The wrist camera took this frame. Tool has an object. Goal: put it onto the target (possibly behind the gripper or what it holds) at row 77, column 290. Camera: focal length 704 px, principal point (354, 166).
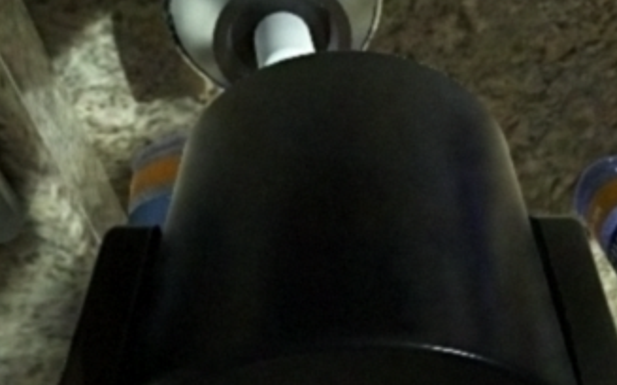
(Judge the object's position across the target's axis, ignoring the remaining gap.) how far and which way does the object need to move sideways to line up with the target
5.1 mm left

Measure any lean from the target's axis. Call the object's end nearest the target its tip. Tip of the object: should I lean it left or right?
Left.

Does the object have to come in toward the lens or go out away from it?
out

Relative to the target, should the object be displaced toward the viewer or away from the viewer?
Away from the viewer

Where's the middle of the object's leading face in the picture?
(346, 189)

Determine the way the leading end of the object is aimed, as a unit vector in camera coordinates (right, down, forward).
[-0.02, -0.65, 0.76]

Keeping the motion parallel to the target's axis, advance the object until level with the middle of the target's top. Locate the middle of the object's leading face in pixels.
(314, 67)
